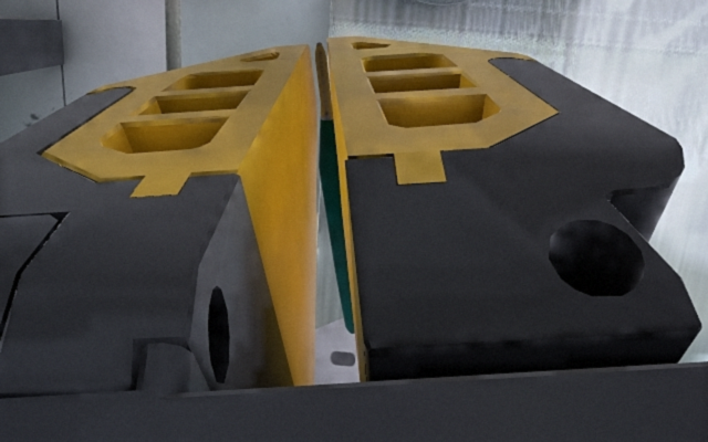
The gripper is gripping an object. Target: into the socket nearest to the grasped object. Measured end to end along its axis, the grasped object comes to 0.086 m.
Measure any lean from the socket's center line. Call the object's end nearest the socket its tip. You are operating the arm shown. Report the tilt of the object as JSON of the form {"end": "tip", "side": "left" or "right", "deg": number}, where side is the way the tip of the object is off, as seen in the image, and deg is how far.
{"end": "tip", "side": "right", "deg": 15}
